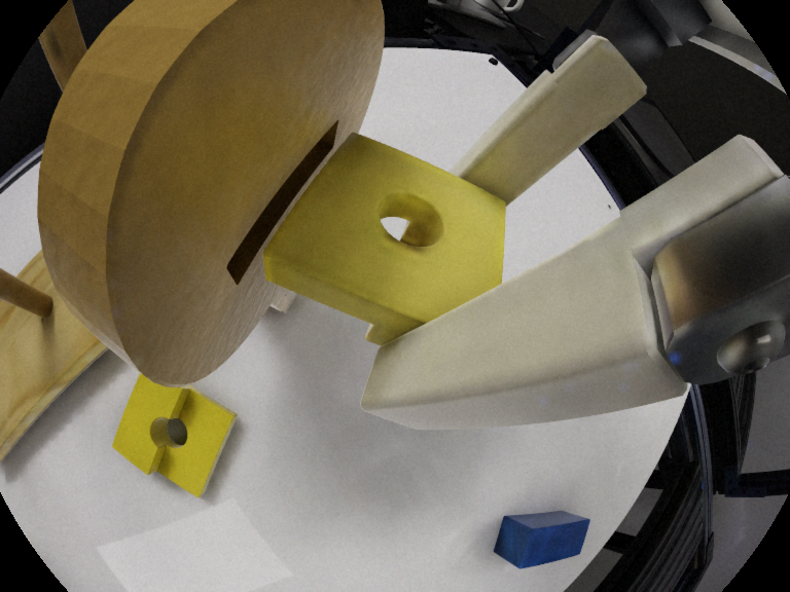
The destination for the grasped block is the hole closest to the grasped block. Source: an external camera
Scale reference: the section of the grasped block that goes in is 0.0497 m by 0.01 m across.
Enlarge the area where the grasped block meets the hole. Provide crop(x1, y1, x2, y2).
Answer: crop(220, 0, 630, 410)
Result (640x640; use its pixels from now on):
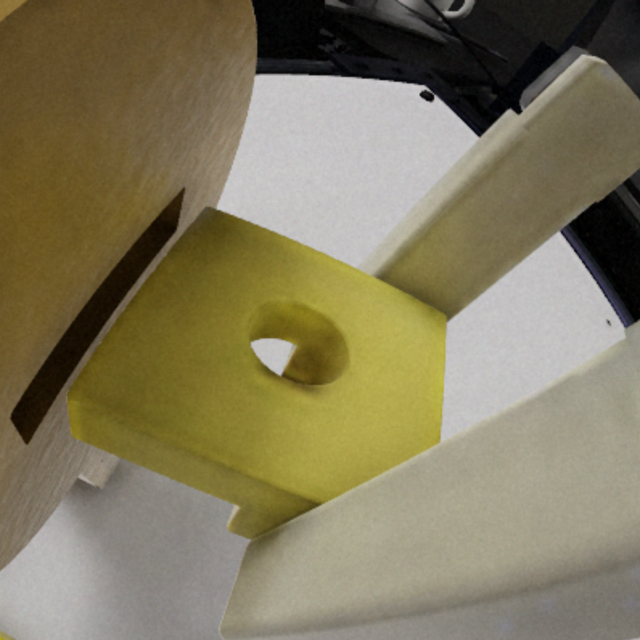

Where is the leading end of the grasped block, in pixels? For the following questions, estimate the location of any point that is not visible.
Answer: [144, 299]

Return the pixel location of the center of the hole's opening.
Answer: [107, 300]

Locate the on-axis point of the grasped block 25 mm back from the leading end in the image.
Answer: [288, 358]

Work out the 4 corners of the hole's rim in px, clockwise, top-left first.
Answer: [185, 185], [177, 229], [27, 446], [9, 416]

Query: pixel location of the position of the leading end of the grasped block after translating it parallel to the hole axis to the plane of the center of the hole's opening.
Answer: [113, 285]

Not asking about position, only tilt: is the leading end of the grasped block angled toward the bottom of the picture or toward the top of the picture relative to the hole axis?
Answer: Down

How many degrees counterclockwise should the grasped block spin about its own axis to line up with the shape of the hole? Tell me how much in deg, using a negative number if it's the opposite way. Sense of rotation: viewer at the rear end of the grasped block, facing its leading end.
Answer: 9

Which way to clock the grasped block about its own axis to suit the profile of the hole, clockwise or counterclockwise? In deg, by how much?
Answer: 9° counterclockwise
